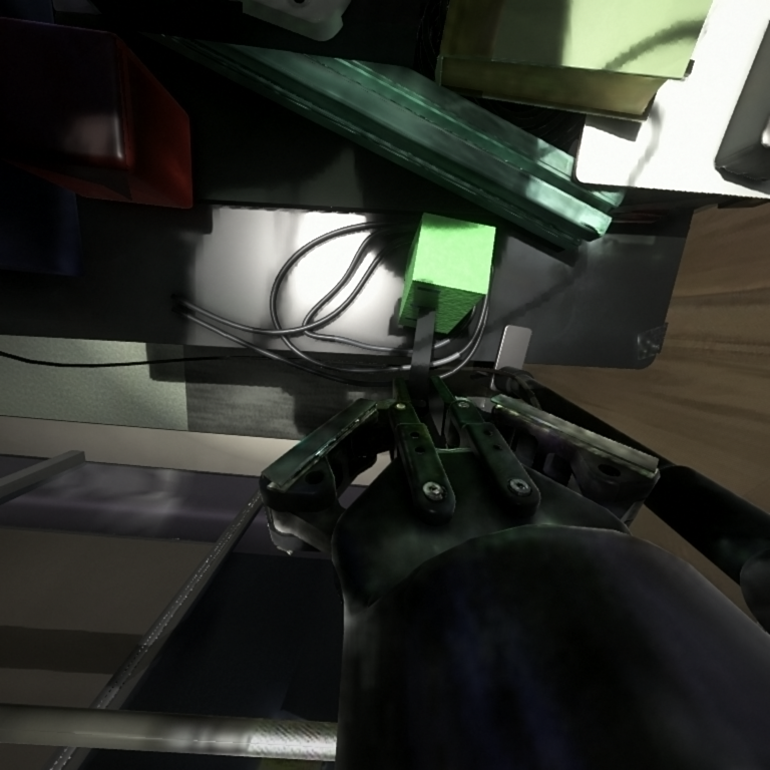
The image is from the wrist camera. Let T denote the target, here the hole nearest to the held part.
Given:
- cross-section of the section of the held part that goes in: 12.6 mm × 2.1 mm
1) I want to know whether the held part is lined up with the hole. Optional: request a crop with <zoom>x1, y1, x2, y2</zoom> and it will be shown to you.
<zoom>380, 270, 490, 380</zoom>
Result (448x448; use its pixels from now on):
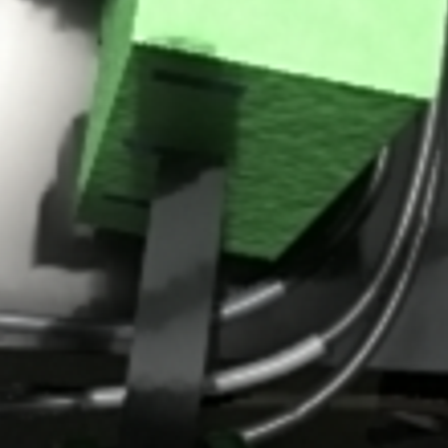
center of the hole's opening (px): (164, 151)
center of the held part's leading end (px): (194, 152)
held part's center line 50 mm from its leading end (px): (160, 412)
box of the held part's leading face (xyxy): [163, 146, 226, 157]
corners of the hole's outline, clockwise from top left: (128, 139), (204, 154), (199, 161), (125, 147)
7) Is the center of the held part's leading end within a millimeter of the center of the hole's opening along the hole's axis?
yes
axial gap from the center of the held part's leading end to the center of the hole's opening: 0.4 mm
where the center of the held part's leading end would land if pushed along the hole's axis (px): (195, 149)
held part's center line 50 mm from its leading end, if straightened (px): (152, 422)
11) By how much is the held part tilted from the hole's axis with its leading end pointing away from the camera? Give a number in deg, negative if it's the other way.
+8
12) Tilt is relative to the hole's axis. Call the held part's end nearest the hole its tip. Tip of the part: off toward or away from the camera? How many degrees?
Away, 8°
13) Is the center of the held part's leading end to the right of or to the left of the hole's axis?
right
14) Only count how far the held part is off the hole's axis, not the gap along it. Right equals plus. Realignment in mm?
-5.4 mm
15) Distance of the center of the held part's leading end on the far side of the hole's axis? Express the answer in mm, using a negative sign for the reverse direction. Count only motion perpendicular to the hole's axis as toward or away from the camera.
-2.0
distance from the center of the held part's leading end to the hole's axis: 5.8 mm
